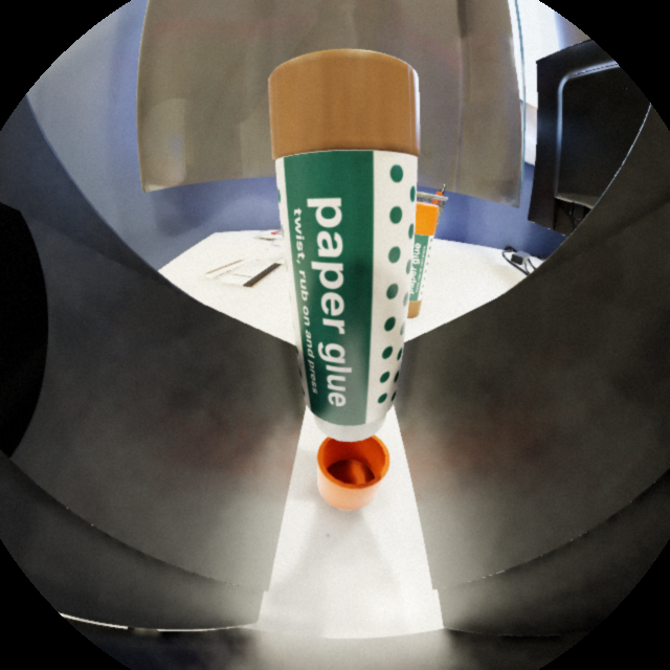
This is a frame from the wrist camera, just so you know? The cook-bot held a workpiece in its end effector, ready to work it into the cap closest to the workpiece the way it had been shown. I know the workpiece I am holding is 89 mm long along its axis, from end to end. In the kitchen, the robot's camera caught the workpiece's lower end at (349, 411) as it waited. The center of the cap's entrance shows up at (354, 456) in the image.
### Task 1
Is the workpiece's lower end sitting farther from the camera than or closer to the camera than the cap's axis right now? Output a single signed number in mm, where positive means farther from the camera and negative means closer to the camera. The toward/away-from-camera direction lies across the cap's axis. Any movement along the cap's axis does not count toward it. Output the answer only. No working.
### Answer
0.6

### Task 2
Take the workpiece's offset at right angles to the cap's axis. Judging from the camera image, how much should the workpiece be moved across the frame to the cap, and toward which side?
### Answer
4.0 mm toward the right

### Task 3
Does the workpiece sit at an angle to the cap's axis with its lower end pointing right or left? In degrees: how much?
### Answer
4.5° right

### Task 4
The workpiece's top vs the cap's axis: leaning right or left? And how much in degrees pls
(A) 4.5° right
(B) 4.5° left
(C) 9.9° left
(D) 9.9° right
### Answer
B
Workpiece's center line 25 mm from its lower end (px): (349, 349)
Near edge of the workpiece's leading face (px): (344, 441)
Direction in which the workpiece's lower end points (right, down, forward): [0.04, 0.83, 0.55]
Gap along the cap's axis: 25.9 mm
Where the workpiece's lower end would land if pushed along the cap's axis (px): (344, 453)
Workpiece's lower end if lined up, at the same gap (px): (361, 415)
